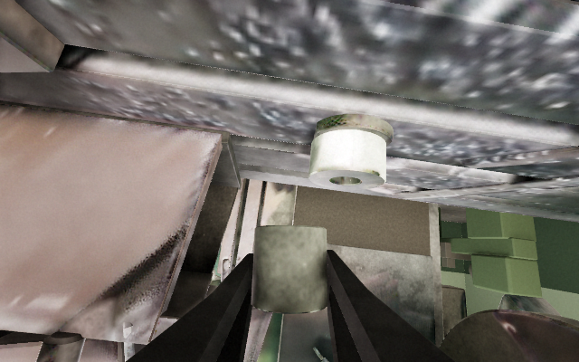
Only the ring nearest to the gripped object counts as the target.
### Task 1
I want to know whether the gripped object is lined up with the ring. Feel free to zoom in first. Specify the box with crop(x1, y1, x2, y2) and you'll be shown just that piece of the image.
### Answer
crop(100, 20, 430, 350)
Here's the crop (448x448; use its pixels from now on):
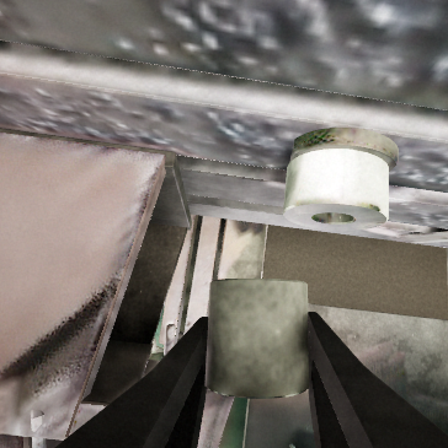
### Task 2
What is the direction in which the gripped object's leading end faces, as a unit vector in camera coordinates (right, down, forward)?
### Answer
[0.02, -0.96, 0.26]
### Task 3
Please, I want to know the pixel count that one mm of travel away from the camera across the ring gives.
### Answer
0.7
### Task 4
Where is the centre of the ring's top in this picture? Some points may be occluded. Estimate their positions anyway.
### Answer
(333, 218)
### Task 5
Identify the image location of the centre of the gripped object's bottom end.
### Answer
(258, 282)
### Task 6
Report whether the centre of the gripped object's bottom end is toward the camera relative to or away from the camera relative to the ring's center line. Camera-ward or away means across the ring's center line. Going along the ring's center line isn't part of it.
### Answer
toward
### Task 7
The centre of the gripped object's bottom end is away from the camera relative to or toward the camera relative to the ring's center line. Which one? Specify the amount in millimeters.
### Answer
toward, 10.6 mm
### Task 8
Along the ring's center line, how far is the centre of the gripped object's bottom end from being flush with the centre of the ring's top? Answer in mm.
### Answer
28.2 mm
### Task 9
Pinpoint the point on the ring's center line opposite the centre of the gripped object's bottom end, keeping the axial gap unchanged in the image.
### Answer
(329, 291)
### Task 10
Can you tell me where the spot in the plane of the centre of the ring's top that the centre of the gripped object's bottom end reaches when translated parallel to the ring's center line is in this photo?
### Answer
(267, 206)
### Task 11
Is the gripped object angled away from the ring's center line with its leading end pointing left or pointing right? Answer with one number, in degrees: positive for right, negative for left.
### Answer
-6
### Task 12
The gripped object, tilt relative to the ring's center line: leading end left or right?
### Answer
left
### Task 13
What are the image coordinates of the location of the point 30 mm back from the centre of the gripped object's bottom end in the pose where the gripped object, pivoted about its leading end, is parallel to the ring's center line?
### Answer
(248, 374)
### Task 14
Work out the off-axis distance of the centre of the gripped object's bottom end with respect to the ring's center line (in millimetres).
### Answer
27.7 mm
